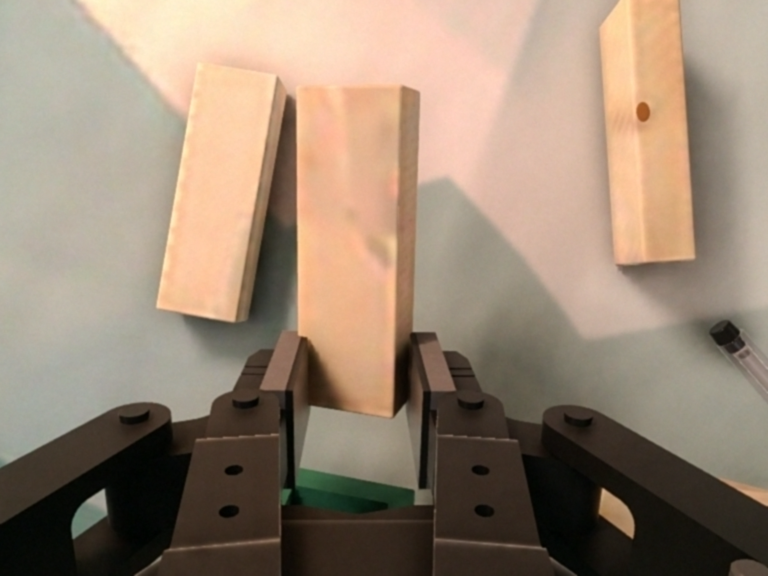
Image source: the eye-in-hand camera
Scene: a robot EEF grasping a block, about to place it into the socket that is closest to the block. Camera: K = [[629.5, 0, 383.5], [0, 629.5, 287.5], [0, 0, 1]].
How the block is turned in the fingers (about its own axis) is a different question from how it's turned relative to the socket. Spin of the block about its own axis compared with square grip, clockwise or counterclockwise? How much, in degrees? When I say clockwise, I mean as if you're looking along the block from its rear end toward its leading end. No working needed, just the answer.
21 degrees clockwise
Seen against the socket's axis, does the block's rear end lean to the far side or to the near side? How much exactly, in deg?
1 degree to the far side
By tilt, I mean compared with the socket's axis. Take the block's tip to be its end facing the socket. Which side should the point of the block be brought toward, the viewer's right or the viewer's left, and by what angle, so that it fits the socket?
The viewer's left, 8°
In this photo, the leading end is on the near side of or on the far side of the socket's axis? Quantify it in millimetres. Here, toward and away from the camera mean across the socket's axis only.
4.1 mm to the far side
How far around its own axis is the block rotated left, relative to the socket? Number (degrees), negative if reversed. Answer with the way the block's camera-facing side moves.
15
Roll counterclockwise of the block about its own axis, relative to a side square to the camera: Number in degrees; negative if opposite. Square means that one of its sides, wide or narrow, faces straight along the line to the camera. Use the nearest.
-21
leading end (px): (355, 401)
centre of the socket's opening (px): (336, 510)
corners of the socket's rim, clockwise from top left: (293, 484), (388, 503), (383, 538), (279, 517)
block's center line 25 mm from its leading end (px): (356, 304)
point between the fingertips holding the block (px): (359, 378)
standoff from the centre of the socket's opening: 28.2 mm
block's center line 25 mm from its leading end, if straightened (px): (371, 305)
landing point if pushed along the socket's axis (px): (338, 501)
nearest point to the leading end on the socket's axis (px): (353, 407)
